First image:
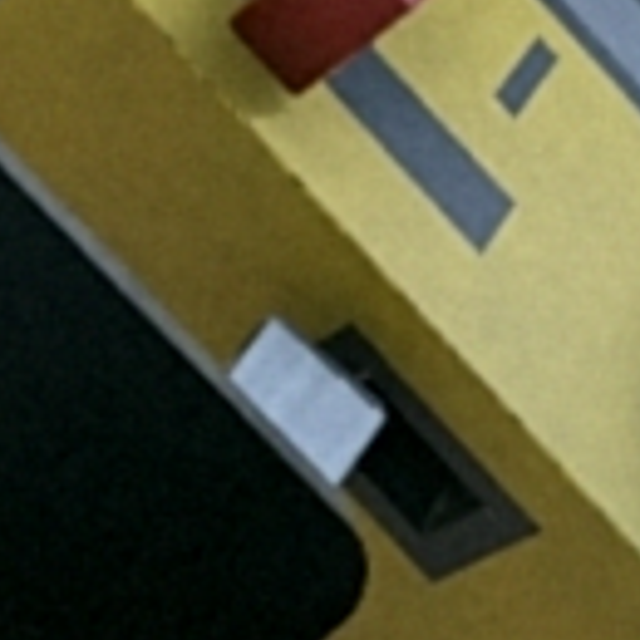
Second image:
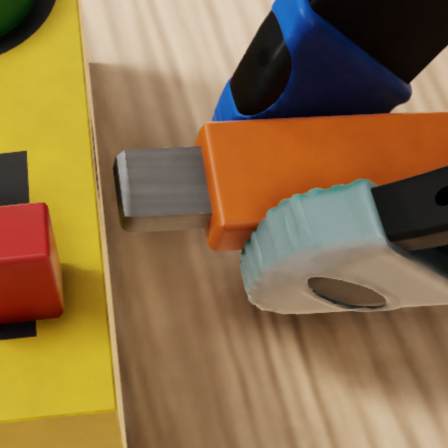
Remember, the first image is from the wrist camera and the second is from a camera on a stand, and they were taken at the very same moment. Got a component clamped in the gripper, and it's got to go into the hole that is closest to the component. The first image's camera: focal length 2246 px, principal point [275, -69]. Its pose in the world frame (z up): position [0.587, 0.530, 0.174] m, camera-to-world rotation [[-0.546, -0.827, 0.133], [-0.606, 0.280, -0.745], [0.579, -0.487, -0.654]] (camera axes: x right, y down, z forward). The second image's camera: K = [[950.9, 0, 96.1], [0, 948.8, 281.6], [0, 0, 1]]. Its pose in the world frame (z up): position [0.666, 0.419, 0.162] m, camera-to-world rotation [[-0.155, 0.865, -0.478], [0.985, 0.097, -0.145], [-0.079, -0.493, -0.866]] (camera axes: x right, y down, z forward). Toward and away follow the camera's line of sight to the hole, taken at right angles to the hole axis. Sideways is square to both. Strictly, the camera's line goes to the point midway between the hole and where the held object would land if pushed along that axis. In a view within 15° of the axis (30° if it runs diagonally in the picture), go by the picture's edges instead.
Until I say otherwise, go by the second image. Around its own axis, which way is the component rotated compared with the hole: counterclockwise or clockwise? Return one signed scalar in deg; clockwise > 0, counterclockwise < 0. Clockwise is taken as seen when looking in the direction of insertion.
-8
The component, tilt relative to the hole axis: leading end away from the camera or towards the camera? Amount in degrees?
8° towards
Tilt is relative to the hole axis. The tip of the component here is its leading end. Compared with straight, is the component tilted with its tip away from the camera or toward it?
It's tilted with its tip toward the camera.
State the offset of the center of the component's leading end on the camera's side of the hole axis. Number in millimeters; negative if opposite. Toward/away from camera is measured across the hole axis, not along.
10
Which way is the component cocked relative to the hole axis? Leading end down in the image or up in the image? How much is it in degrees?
3° up
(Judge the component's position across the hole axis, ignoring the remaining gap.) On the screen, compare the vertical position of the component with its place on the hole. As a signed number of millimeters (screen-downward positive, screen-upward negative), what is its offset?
+6 mm
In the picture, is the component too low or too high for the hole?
It's too low in the picture.
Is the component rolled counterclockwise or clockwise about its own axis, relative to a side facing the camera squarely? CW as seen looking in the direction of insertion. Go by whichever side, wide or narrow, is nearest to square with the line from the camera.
clockwise
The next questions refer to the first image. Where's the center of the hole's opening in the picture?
[392, 456]
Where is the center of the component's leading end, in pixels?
[322, 367]
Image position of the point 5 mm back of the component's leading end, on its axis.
[291, 409]
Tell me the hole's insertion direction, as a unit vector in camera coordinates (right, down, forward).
[0.46, -0.47, 0.76]
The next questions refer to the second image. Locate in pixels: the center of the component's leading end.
[117, 191]
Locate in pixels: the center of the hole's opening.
[94, 157]
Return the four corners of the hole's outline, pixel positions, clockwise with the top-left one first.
[89, 109], [93, 137], [100, 205], [96, 178]
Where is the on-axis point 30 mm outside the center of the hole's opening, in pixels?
[271, 137]
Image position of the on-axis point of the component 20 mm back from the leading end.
[239, 184]
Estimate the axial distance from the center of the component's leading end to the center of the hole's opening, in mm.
3
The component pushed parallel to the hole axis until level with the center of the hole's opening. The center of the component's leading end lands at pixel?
[97, 193]
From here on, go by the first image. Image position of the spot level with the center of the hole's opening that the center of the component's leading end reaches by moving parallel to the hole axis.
[339, 344]
